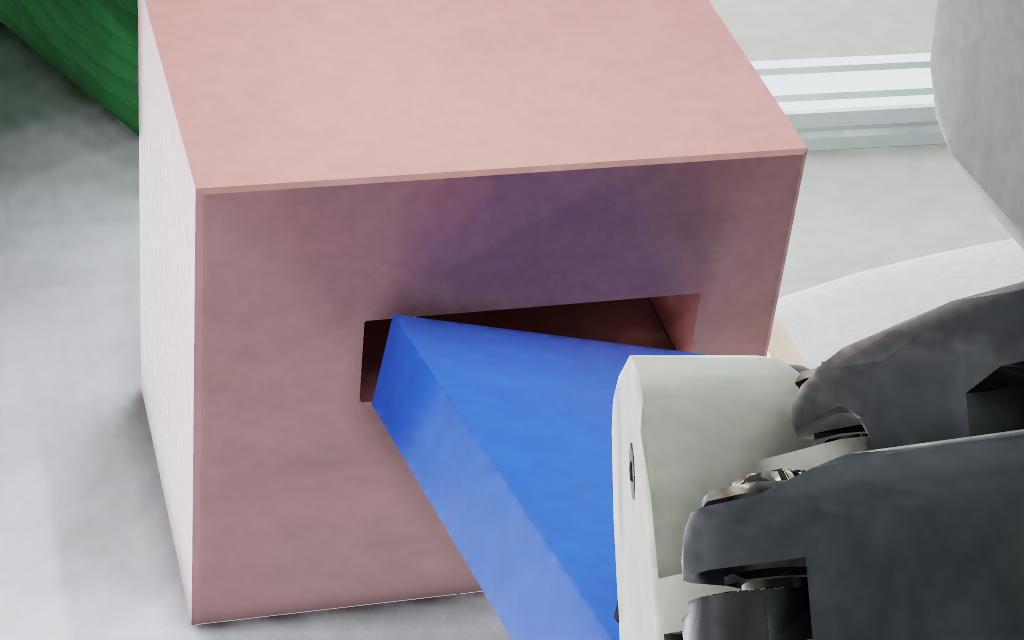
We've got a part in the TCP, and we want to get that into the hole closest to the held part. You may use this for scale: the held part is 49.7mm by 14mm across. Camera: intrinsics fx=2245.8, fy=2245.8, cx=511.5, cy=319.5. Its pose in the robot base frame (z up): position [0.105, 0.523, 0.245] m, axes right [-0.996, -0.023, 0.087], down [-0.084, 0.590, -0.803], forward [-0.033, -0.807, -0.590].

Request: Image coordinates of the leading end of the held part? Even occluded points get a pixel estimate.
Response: [545, 379]
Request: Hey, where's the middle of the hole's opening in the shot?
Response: [531, 347]
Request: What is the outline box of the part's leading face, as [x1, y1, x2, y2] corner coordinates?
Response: [370, 313, 713, 441]
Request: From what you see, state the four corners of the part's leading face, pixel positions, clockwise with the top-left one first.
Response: [392, 313], [713, 354], [688, 441], [370, 405]
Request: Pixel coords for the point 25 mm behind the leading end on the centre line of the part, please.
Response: [602, 451]
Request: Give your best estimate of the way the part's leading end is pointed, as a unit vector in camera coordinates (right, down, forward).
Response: [-0.29, -0.36, 0.89]
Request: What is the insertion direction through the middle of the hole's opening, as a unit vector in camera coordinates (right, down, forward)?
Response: [-0.26, -0.59, 0.77]
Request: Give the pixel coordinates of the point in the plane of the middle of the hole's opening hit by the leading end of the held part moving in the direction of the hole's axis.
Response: [532, 349]
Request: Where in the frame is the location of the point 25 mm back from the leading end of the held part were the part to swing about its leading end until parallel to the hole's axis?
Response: [595, 492]
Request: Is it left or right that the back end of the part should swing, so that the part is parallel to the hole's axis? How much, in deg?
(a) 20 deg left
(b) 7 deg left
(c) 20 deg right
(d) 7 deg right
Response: b
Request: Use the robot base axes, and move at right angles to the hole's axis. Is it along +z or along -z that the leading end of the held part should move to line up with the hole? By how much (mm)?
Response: +z, 0.5 mm
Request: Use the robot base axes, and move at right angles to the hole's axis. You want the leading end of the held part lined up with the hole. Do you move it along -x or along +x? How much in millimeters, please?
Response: +x, 0.3 mm
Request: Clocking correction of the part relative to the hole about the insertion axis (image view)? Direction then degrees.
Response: CCW 13 deg
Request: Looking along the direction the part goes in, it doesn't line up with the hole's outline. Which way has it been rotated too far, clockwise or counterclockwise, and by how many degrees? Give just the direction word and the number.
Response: clockwise 13
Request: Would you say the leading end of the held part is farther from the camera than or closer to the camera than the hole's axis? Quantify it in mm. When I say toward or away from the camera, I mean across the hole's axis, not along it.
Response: Farther, 0.5 mm
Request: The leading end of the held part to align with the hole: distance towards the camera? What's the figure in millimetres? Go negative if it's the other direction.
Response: 0.5
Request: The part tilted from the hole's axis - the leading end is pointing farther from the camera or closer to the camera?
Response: Farther
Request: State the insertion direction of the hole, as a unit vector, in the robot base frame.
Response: [0.28, -0.96, 0.00]
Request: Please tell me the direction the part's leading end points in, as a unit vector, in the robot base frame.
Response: [0.29, -0.92, -0.26]
